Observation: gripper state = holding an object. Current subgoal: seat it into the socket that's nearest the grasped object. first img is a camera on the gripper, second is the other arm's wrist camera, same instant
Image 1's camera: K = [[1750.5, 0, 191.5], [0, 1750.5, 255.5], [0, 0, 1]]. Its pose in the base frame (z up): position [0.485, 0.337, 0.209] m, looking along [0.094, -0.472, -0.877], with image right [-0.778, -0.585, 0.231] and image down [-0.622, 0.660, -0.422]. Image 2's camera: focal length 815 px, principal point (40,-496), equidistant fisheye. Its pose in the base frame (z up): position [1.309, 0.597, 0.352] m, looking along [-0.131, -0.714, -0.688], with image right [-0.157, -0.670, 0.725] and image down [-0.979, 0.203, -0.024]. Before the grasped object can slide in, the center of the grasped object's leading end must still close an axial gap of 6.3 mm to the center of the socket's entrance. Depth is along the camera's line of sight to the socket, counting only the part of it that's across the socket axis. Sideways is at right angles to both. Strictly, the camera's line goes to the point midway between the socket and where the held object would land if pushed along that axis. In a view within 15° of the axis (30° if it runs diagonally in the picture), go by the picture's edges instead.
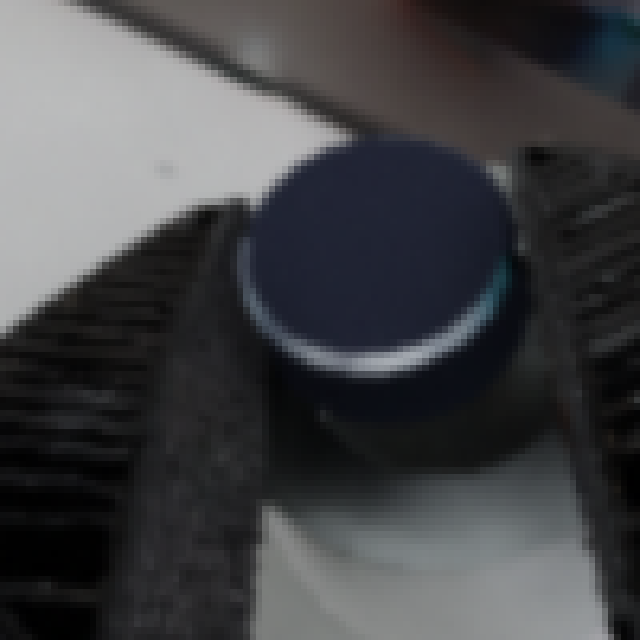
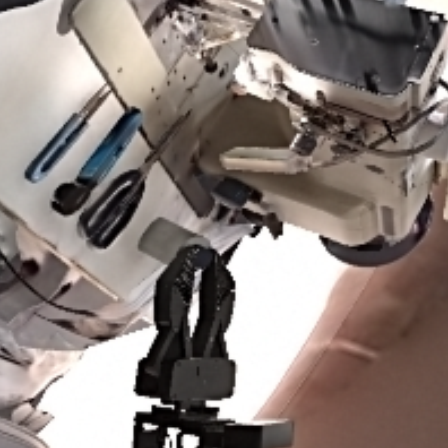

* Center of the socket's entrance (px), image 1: (443,352)
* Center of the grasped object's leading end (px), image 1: (396,313)
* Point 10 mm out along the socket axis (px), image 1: (427,301)
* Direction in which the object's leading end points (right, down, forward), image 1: [0.25, 0.51, 0.82]
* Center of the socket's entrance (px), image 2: (193,255)
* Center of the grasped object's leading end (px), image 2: (195,255)
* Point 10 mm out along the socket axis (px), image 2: (199,257)
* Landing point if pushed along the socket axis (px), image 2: (191,253)
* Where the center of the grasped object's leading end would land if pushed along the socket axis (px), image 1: (406,344)
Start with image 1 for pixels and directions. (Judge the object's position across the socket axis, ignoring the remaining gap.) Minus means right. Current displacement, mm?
3.1 mm
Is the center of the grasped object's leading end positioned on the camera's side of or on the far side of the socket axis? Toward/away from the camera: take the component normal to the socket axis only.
Far side
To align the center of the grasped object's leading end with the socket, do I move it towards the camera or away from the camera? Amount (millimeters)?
Towards, 2.1 mm
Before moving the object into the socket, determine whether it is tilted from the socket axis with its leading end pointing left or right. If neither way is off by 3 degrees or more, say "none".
none
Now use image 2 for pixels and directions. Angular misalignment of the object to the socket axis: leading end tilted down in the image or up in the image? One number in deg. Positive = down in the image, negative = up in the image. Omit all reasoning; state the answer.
-1
